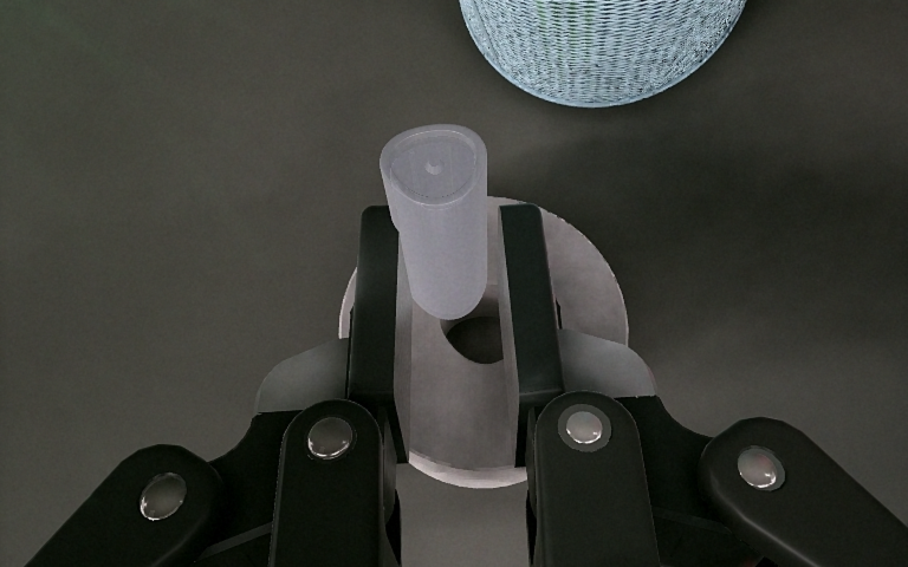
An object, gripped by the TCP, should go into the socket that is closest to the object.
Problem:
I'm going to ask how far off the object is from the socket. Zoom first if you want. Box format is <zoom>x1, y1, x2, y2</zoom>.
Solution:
<zoom>290, 120, 590, 420</zoom>
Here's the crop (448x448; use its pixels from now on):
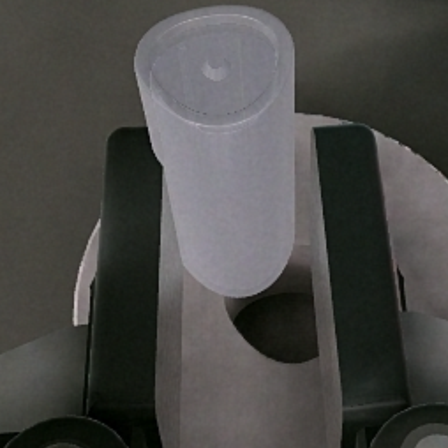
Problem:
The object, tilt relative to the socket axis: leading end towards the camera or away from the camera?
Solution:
Towards
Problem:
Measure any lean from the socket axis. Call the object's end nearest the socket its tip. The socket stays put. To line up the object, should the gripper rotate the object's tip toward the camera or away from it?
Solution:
Rotate the tip 8° away from the camera.
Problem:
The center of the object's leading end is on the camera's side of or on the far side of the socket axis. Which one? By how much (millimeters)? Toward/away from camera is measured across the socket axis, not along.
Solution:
Far side, 2 mm
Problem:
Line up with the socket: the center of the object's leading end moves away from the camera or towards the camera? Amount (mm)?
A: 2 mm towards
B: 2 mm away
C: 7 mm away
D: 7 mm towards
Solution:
A
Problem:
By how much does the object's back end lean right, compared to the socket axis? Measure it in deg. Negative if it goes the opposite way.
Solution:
-1
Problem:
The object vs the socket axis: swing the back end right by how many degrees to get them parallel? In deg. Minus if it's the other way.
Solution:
+1
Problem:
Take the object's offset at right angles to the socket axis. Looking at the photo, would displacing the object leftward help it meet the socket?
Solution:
No
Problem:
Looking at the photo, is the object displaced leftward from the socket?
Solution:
Yes
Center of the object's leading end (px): (235, 242)
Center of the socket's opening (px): (287, 300)
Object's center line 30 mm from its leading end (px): (218, 88)
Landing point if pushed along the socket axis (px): (240, 285)
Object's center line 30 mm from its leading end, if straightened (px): (224, 125)
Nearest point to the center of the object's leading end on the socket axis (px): (289, 257)
